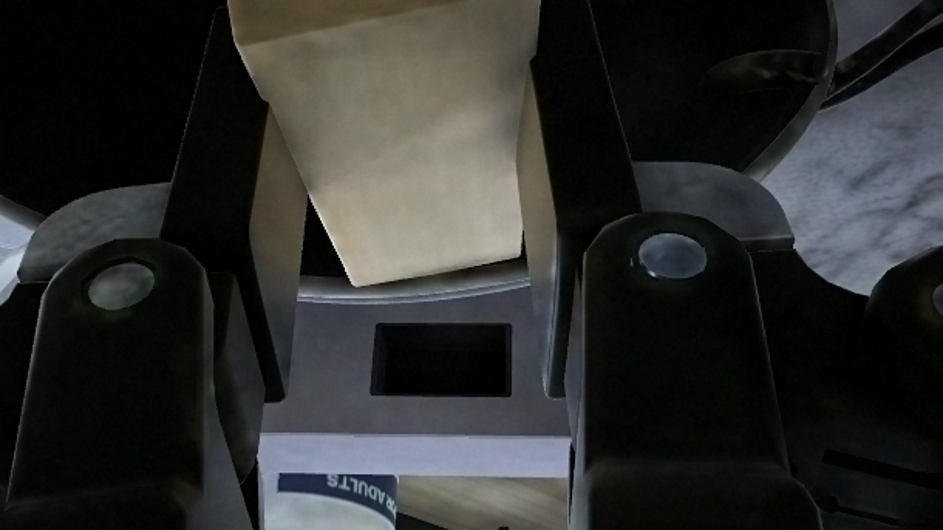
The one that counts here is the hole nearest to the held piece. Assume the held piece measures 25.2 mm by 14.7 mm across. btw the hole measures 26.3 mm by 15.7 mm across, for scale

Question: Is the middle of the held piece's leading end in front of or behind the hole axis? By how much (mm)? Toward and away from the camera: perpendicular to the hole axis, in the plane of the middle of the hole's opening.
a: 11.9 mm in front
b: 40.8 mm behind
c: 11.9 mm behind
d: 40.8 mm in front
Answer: a
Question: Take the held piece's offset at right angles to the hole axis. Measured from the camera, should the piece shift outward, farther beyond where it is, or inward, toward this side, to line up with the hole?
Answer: Outward
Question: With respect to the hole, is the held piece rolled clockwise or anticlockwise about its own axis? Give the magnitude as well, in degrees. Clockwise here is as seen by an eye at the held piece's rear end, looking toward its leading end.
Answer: anticlockwise, 13 deg
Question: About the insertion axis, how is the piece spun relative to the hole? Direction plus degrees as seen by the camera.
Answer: CCW 13°
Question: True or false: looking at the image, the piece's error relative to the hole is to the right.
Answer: True
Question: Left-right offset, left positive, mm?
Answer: -0.7 mm
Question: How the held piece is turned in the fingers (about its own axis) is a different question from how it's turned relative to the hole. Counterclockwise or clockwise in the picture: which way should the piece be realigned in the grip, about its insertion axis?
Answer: clockwise
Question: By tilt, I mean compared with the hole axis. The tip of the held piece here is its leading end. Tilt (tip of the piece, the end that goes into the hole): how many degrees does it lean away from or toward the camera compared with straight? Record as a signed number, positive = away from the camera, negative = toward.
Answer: 17°
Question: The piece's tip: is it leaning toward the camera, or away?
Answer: away
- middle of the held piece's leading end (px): [428, 228]
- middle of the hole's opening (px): [441, 359]
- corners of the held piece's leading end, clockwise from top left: [338, 200], [501, 166], [521, 257], [354, 291]
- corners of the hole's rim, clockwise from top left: [381, 326], [506, 326], [505, 393], [375, 392]
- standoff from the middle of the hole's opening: 62.4 mm
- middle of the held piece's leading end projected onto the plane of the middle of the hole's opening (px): [452, 410]
